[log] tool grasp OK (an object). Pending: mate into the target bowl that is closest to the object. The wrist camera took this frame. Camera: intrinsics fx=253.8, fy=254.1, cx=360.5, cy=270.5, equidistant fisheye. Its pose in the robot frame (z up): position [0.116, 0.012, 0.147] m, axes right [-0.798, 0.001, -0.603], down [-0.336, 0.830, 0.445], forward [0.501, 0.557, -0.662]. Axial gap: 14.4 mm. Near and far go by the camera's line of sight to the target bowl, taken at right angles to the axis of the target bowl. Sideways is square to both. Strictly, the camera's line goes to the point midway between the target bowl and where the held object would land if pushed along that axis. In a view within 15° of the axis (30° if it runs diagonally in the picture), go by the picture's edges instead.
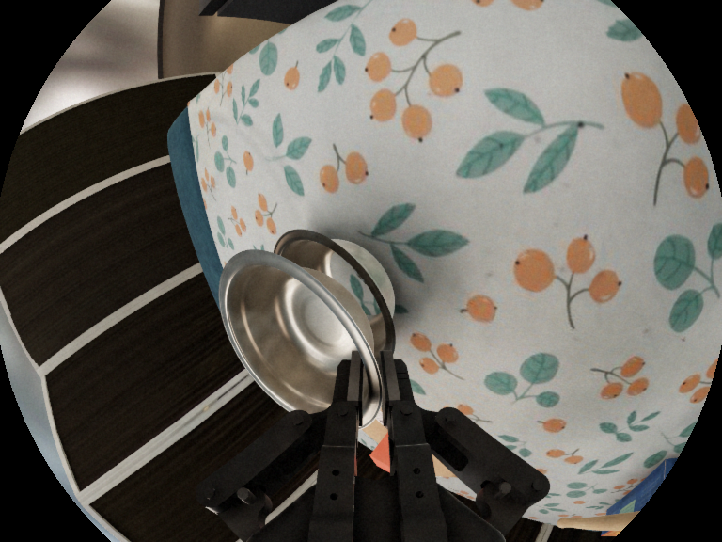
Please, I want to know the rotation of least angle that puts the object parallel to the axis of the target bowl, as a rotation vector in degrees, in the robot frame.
[-10, 8, 0]
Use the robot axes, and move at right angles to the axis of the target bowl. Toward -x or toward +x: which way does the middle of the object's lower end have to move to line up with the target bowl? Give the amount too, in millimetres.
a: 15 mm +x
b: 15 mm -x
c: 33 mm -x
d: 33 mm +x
a
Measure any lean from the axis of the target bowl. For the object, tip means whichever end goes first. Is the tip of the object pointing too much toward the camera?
No
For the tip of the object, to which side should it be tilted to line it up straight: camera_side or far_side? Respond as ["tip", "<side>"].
["tip", "camera_side"]
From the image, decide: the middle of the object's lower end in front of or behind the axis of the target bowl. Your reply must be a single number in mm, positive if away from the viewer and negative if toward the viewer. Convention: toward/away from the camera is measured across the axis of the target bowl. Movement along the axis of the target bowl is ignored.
-13
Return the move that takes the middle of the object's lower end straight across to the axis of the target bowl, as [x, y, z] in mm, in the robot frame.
[14.6, 5.3, 0.0]
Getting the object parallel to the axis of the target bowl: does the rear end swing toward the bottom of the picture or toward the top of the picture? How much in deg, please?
0.1° down
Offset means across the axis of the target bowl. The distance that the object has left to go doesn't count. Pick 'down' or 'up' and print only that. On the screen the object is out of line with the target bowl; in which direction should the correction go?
up
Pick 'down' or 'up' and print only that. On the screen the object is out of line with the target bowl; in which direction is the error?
down
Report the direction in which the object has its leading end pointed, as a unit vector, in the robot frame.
[0.14, 0.18, -0.97]
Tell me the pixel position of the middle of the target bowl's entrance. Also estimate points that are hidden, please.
(323, 308)
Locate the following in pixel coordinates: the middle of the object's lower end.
(324, 321)
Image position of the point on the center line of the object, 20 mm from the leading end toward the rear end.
(307, 335)
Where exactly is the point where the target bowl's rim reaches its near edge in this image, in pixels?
(360, 276)
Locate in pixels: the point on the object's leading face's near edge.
(353, 299)
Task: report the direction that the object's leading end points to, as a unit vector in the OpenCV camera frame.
[0.47, -0.33, 0.82]
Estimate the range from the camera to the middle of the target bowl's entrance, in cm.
20.4 cm
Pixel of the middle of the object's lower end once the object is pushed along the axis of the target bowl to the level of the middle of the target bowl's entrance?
(337, 311)
